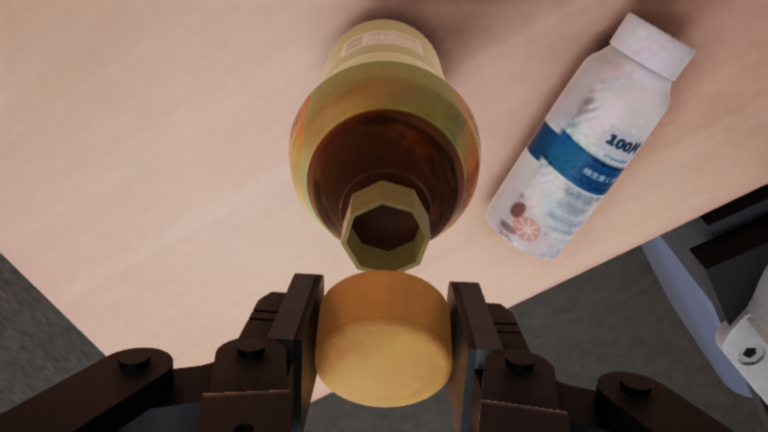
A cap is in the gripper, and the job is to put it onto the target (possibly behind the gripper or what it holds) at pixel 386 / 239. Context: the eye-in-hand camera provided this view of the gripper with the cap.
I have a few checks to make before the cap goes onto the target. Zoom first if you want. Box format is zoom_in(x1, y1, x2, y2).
zoom_in(210, 122, 520, 432)
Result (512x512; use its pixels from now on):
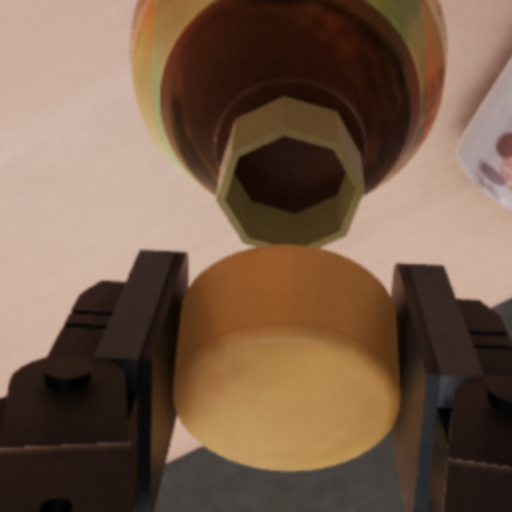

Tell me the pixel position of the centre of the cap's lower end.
(288, 316)

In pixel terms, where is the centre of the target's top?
(290, 194)

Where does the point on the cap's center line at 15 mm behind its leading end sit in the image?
(285, 401)

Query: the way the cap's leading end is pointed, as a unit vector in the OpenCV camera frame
[0.02, -0.64, 0.76]

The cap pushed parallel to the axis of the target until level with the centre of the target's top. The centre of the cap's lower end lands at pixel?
(288, 195)

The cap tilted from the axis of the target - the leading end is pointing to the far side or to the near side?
Near side

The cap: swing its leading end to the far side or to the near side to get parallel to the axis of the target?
Far side

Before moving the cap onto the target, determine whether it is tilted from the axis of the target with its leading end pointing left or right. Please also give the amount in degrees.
Right, 1 degree
